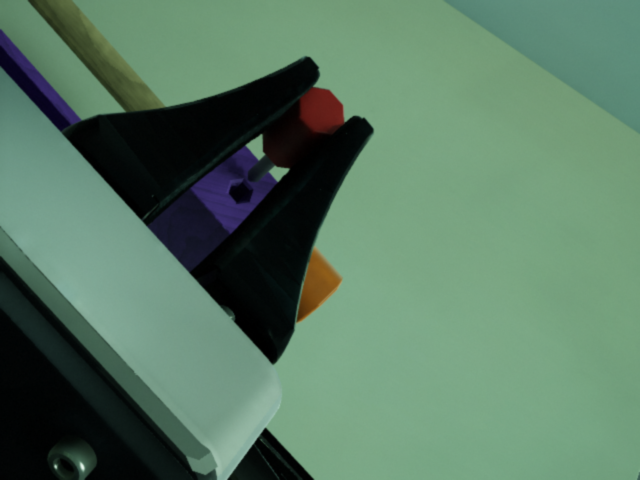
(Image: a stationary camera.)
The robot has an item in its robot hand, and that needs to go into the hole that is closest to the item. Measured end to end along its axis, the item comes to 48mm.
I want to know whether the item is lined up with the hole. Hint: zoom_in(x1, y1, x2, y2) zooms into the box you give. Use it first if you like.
zoom_in(220, 120, 320, 220)
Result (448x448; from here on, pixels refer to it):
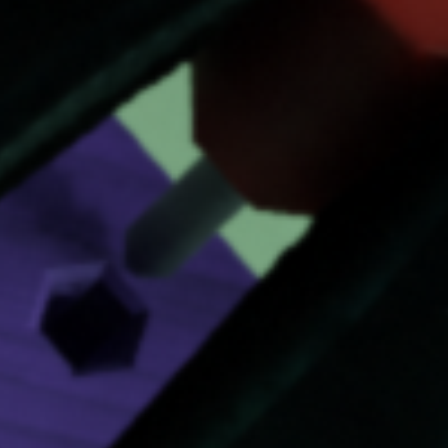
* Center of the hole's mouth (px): [89, 318]
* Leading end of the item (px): [137, 263]
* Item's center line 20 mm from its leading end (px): [260, 145]
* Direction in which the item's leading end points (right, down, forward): [-0.42, 0.30, 0.85]
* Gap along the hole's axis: 2 mm
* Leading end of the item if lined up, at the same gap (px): [98, 309]
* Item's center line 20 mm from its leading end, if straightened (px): [237, 164]

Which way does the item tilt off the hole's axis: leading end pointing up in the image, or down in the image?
Down

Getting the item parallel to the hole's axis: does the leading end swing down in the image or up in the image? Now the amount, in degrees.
4° up

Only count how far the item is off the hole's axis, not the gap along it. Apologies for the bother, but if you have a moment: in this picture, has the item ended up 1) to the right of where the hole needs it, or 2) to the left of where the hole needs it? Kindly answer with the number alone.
1

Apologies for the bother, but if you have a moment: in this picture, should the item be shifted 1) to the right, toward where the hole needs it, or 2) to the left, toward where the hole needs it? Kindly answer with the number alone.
2

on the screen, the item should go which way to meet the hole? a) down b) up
a

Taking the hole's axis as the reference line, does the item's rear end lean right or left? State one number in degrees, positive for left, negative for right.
-4

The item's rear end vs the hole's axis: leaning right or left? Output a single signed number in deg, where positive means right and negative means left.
4
